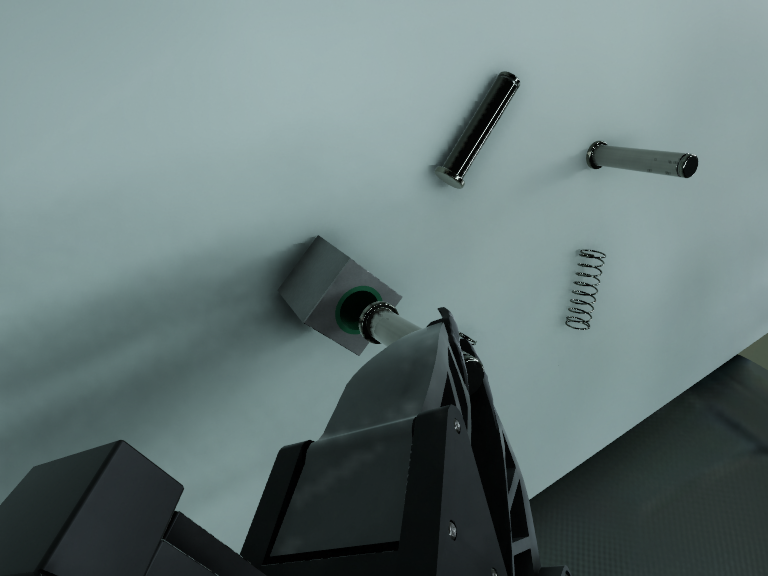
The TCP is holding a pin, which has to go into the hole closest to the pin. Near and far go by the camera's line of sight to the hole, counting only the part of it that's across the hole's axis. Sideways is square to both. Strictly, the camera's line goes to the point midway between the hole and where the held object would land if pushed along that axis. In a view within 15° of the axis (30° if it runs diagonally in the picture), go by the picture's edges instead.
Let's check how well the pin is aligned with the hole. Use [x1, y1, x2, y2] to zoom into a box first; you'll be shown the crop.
[300, 250, 430, 380]
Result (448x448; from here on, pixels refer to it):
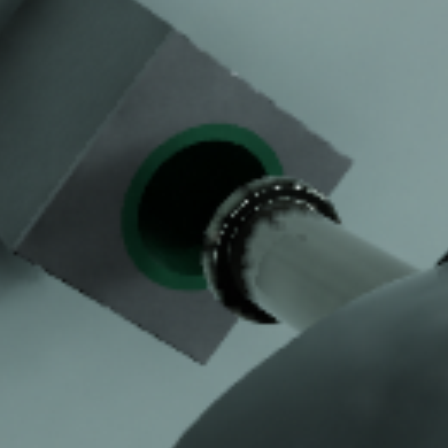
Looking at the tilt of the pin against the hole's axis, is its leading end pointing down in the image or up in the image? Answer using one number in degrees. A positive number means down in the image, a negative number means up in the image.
5
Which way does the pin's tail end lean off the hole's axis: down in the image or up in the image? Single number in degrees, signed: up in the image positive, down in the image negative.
5
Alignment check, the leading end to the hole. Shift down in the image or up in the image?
Down
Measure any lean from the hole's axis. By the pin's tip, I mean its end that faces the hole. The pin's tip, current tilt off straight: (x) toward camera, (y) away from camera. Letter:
y
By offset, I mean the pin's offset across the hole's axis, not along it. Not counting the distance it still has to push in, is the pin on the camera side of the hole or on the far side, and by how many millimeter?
On the camera side, 3.8 mm.
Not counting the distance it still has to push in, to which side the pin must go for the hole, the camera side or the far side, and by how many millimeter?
To the far side, 3.8 mm.
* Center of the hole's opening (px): (205, 208)
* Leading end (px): (268, 246)
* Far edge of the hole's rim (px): (250, 248)
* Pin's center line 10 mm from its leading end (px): (309, 272)
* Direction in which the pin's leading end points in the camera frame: [-0.44, -0.21, 0.88]
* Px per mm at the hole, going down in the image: 8.2
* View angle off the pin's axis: 30 deg
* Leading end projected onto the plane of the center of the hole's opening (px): (194, 181)
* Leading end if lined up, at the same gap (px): (279, 275)
